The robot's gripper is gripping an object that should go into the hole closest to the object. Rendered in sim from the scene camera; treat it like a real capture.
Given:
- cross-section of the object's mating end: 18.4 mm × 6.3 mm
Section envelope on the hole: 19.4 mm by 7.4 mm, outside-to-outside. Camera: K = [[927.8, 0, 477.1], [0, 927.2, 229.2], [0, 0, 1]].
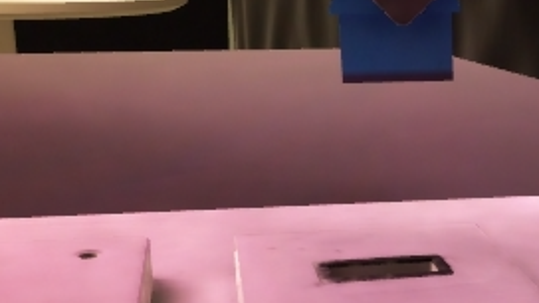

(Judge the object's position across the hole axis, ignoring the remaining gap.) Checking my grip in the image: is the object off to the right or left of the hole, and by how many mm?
Right, 2.3 mm
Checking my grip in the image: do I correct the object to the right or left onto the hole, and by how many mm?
Left, 2.3 mm
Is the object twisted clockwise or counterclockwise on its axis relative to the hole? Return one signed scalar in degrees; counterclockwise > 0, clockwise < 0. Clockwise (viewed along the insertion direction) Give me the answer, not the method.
-13
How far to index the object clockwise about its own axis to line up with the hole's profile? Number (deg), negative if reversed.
-13
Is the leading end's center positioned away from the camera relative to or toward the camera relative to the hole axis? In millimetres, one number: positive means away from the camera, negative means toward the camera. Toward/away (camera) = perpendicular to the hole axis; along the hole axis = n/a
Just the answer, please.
1.4
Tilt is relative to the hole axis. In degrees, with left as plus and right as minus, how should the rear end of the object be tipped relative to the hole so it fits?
-3°
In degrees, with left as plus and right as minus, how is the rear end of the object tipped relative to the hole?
+3°
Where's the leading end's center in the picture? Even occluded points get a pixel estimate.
x=398, y=79
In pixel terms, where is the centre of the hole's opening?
x=384, y=267
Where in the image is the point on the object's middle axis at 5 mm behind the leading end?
x=397, y=49
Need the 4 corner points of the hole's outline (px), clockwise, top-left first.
x=326, y=264, x=432, y=257, x=441, y=271, x=332, y=278
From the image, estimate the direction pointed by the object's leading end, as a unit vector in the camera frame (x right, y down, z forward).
[0.02, 0.96, 0.27]
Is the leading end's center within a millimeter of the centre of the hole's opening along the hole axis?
No
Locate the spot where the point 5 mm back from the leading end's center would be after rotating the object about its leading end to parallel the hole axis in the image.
x=398, y=50
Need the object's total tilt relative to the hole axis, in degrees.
3 degrees
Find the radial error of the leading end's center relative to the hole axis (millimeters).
2.7 mm
